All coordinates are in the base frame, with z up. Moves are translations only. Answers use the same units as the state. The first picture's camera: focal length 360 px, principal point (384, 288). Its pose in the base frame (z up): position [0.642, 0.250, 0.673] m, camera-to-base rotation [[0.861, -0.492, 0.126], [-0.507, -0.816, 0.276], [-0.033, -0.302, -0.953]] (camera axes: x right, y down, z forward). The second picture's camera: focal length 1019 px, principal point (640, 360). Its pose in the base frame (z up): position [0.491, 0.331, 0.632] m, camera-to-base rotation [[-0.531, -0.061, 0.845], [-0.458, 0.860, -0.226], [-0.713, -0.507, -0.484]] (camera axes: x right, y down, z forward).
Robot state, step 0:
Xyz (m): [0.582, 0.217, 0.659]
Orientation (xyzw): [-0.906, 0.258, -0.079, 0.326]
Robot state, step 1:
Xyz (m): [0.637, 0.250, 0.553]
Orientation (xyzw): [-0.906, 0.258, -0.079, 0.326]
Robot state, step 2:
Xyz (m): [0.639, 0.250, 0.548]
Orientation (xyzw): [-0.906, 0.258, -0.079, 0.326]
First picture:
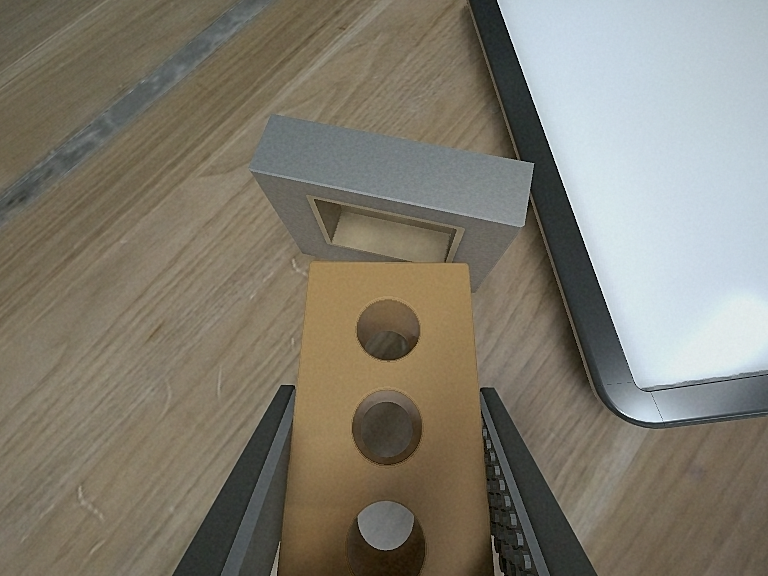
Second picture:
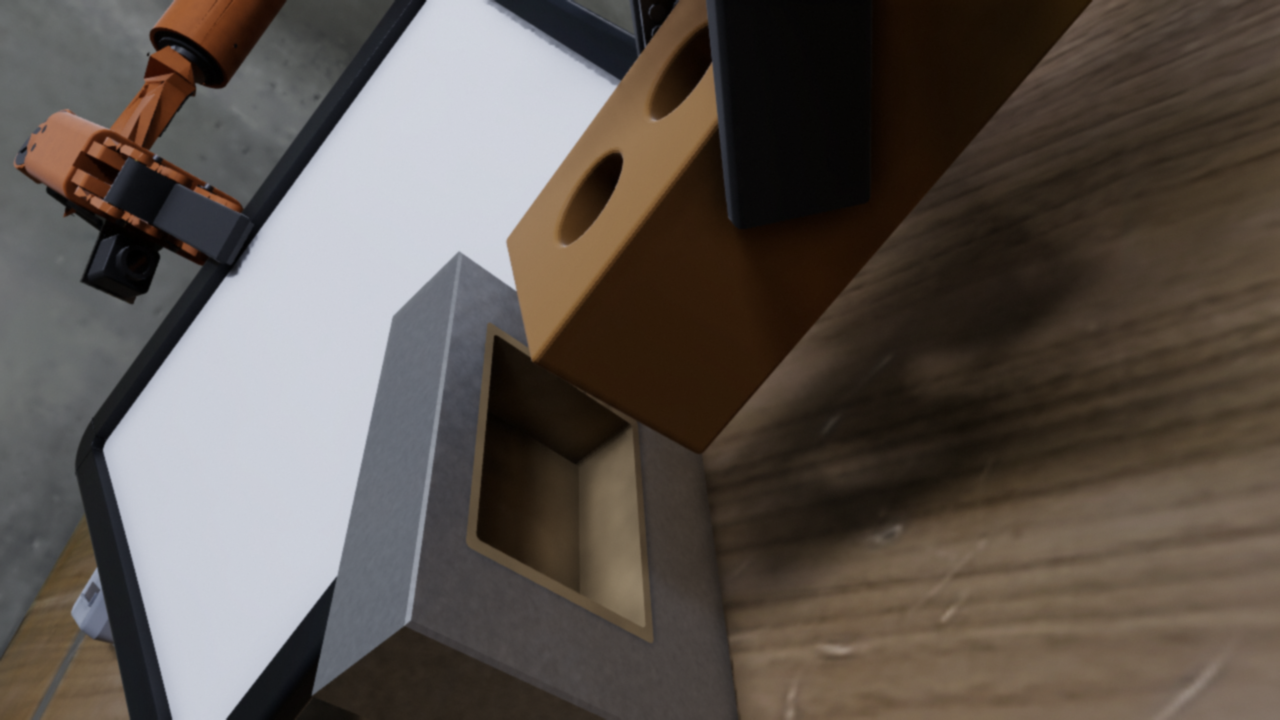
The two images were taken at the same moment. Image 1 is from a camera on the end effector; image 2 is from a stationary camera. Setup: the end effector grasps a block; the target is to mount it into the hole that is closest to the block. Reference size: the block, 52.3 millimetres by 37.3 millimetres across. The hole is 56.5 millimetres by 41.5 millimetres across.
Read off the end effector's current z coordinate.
0.548 m
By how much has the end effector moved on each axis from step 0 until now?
[0.057, 0.033, -0.111]
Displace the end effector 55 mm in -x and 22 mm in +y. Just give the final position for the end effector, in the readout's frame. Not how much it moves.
[0.584, 0.272, 0.548]
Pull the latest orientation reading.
[-0.906, 0.258, -0.079, 0.326]
